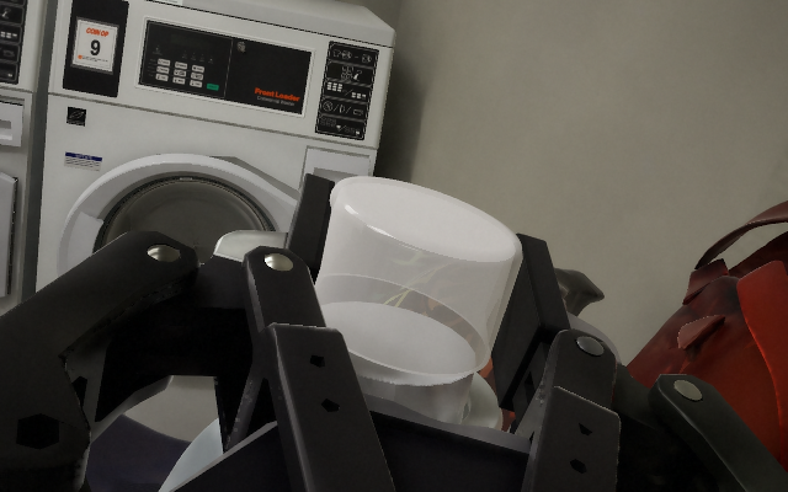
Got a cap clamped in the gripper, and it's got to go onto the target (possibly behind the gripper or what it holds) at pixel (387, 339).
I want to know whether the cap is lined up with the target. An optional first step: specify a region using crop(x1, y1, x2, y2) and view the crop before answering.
crop(260, 130, 610, 480)
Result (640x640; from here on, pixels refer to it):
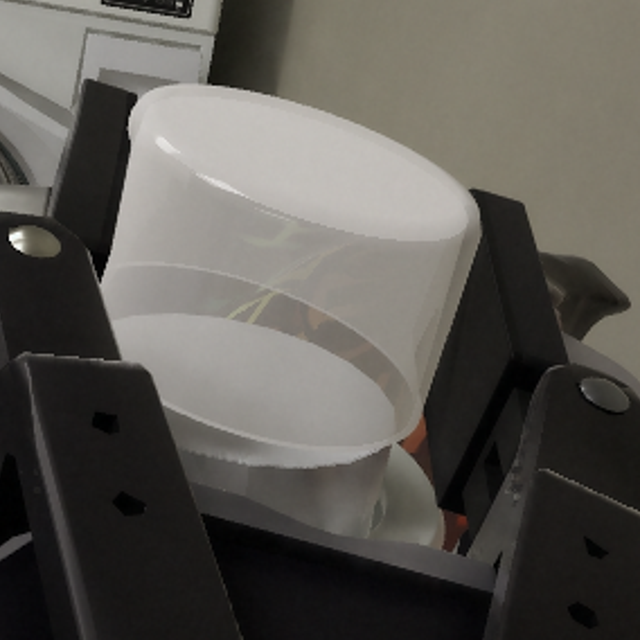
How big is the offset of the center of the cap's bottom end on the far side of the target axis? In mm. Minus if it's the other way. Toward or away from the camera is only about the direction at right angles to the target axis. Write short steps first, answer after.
Bottom at [244, 349], target at [233, 383]
Gap along the axis ≈ 2.9 mm
Pushed straight on, it lands at [240, 371]
Its miss has a component of 13.2 px to the far side
Scale that way ≈ 3.37 px/mm
Offset = 13.2 / 3.37 = 3.9 mm
Final answer: 3.9
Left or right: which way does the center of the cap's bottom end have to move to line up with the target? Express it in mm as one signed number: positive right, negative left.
-0.5
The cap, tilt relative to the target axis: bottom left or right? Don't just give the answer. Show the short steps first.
Bottom at [244, 349]
20 mm back along its center line: [295, 202]
If it were straight, that would be at [278, 197]
The difference has a component of 17.3 px right
At about 8.46 px/mm, that's 17.3 / 8.46 = 2.0 mm
Its tail end leans asin(2.0 / 20) = 6° that way, so its bottom points left
Final answer: Left
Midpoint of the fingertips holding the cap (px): [277, 201]
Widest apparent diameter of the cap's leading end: 375 px
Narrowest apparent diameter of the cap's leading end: 151 px
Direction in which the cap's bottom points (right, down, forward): [-0.30, 0.90, 0.32]
